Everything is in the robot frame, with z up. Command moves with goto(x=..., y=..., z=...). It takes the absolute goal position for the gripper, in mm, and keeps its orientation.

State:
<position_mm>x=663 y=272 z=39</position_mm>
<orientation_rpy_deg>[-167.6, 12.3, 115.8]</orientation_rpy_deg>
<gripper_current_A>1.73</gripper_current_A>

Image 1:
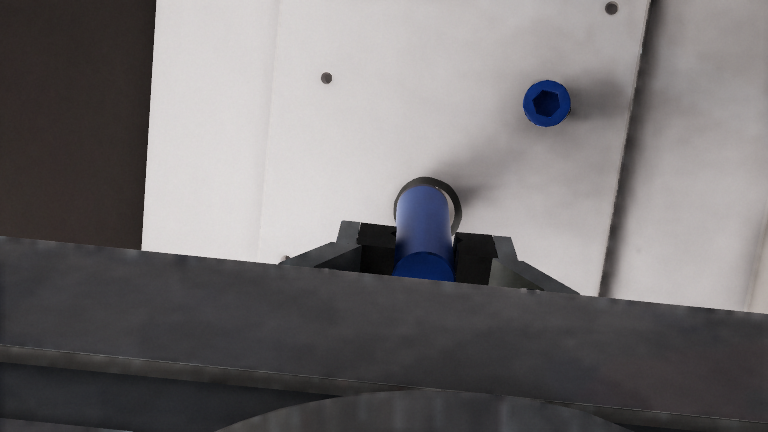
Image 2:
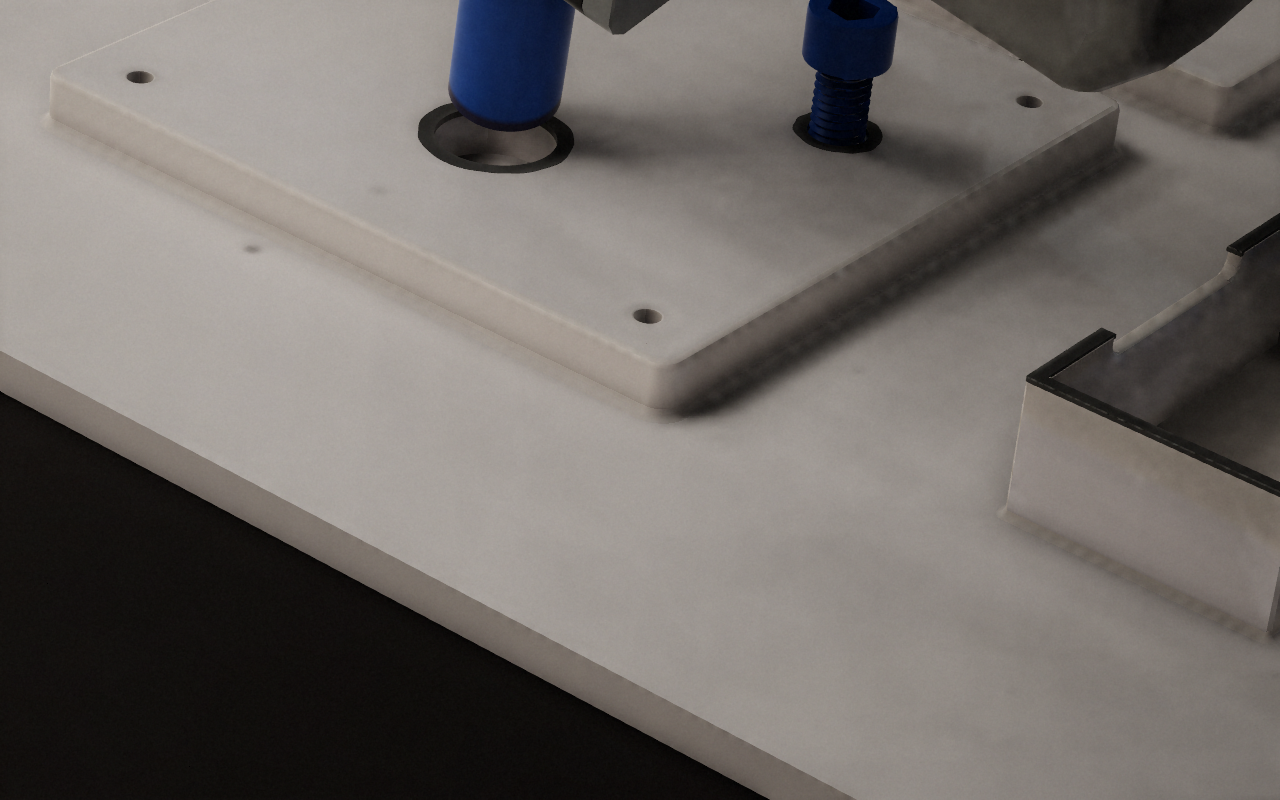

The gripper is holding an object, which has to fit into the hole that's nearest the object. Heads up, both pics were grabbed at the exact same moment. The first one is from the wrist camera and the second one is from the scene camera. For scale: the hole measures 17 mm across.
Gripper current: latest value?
1.73 A
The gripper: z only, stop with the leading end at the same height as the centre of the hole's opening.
goto(x=663, y=272, z=33)
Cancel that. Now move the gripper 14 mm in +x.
goto(x=677, y=272, z=39)
